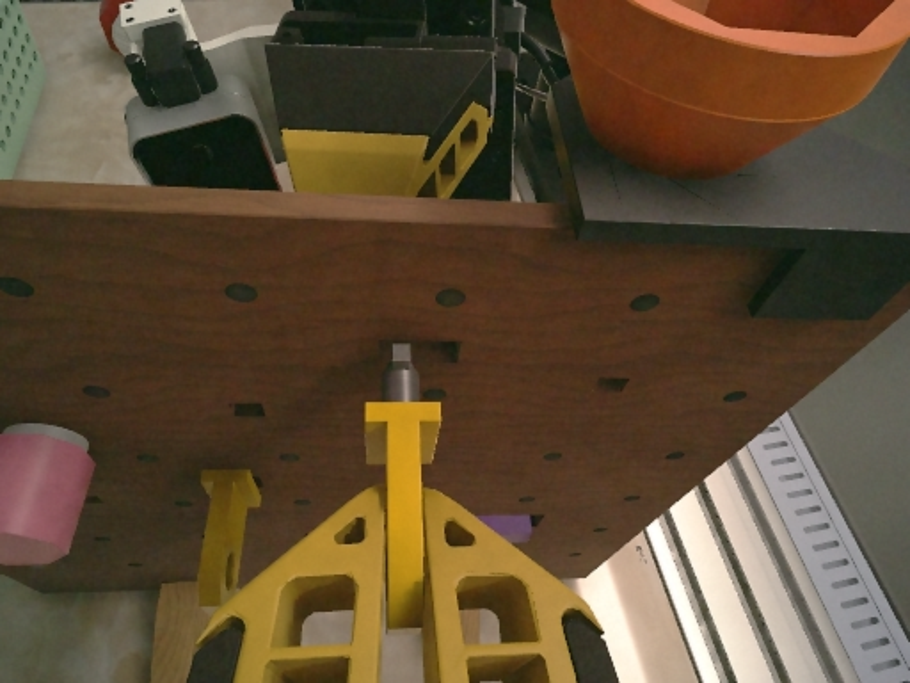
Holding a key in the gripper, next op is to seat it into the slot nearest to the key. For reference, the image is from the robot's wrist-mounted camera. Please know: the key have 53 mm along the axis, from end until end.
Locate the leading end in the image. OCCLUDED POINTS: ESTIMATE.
(399, 361)
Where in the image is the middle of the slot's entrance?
(419, 351)
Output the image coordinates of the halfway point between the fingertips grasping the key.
(401, 498)
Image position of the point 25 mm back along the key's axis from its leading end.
(401, 475)
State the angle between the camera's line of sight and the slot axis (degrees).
58
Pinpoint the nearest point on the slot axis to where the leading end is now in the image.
(419, 369)
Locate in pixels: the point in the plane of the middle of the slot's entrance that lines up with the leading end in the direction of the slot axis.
(399, 343)
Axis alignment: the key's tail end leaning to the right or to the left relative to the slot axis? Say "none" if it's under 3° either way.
none
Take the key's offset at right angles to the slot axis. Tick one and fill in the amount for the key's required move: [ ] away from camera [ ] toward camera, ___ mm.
Away from camera, 3.4 mm
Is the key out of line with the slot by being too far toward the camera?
Yes
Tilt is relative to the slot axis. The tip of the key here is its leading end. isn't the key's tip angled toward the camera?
yes
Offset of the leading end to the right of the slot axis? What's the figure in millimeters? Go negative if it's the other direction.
-4.3
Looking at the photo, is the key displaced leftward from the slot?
Yes
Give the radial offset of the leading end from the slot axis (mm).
5.4
